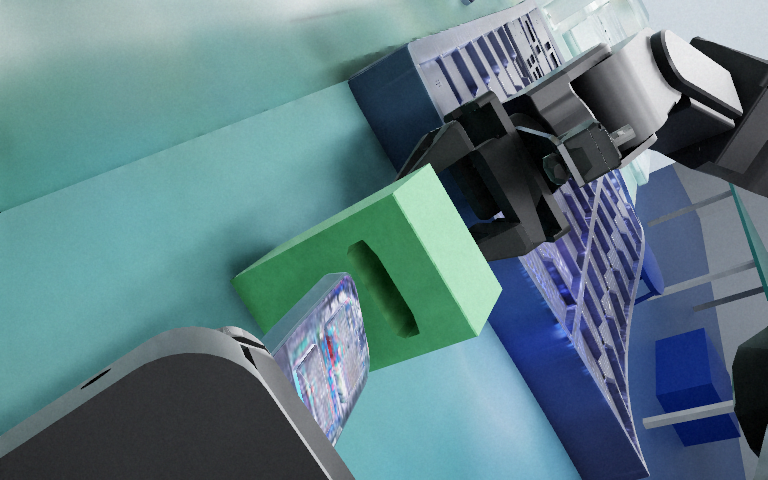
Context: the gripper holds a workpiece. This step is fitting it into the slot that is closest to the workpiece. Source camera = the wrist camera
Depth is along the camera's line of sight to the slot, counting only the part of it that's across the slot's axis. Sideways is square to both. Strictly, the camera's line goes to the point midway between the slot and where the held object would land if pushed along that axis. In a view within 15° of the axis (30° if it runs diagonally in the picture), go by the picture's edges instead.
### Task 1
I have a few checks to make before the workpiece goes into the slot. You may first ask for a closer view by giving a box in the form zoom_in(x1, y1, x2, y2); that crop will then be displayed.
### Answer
zoom_in(200, 190, 480, 470)
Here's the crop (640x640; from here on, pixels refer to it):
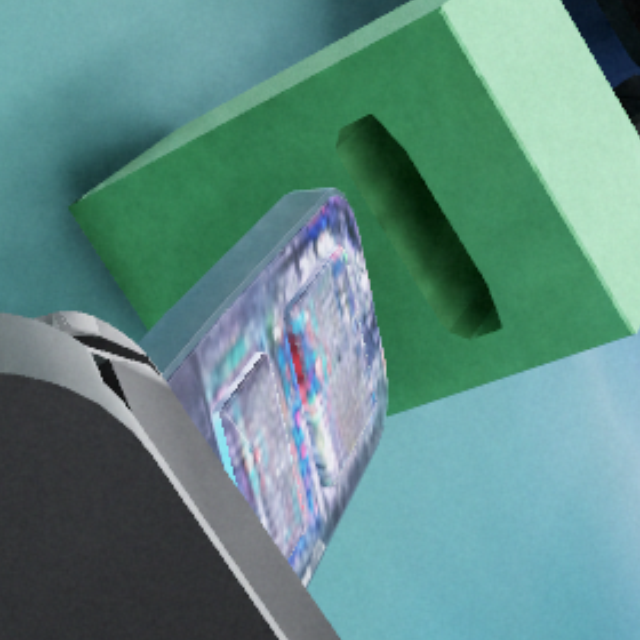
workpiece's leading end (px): (349, 295)
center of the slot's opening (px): (418, 230)
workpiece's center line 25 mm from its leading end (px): (303, 361)
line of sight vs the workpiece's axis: 30°
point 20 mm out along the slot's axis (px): (373, 281)
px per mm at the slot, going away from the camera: 4.2
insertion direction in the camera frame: [0.40, -0.38, 0.83]
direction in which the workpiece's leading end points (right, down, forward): [0.24, -0.30, 0.92]
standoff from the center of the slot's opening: 24.5 mm
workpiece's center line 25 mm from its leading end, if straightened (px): (280, 372)
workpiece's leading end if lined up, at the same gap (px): (362, 294)
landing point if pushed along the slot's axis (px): (406, 231)
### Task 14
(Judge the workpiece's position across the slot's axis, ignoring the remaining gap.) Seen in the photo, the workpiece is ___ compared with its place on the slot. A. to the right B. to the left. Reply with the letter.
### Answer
B
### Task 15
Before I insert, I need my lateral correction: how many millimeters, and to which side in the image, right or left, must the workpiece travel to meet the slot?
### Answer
1.6 mm, right
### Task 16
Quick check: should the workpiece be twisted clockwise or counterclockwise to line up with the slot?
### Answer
counterclockwise
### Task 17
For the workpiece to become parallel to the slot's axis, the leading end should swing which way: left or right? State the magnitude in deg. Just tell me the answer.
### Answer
right, 4°
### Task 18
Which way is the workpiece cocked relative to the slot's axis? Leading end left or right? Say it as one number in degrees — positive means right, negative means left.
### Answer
-4
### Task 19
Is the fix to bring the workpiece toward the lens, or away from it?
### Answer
Toward the lens, 2.2 mm.
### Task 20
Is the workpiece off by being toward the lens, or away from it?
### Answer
Away from the lens, 2.2 mm.
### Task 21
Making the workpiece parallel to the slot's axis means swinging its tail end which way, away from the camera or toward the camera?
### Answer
away
